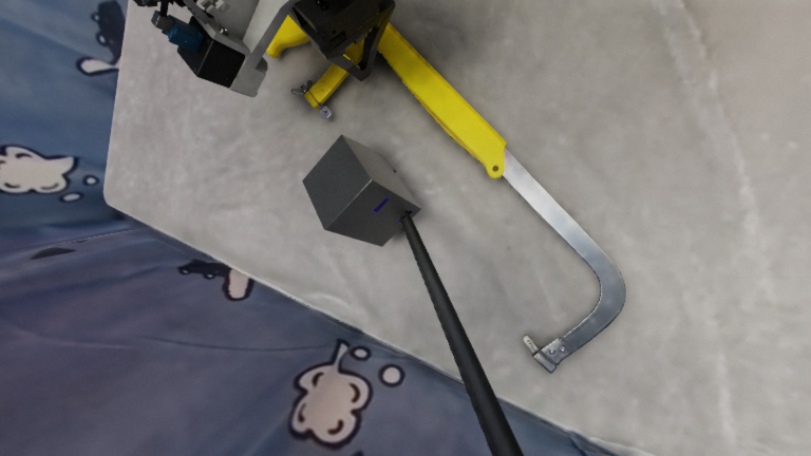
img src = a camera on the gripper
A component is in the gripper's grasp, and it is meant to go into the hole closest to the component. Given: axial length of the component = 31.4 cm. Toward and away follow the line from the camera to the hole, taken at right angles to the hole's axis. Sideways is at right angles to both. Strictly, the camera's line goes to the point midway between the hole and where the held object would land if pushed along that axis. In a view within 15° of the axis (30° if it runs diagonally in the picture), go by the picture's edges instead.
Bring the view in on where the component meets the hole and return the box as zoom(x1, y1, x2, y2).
zoom(350, 160, 460, 270)
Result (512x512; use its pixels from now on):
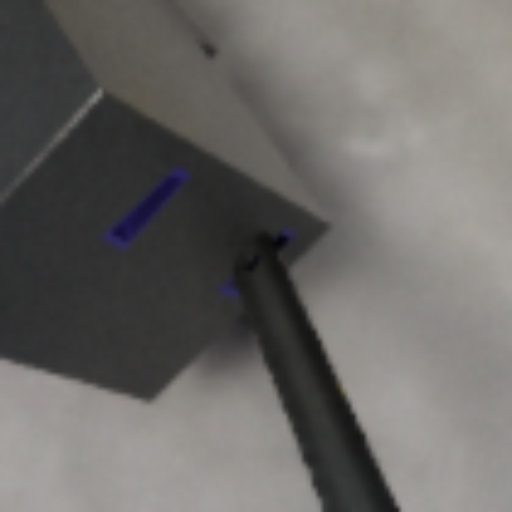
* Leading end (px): [246, 245]
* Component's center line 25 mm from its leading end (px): [276, 314]
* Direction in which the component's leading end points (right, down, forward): [-0.20, -0.49, 0.85]
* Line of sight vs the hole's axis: 57°
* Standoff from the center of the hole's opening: 1 mm
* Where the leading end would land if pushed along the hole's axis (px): [243, 240]
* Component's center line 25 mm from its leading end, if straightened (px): [315, 346]
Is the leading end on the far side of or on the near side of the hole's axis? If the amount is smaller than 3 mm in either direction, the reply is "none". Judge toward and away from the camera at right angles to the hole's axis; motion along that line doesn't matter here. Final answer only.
Near side
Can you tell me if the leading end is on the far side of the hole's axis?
No
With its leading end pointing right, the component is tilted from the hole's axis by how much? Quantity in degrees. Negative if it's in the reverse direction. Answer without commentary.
5
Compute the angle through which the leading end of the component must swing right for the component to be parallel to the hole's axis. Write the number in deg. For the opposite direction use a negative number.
-5
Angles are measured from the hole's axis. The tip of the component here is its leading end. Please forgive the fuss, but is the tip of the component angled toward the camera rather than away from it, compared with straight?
No
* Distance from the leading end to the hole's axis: 9 mm
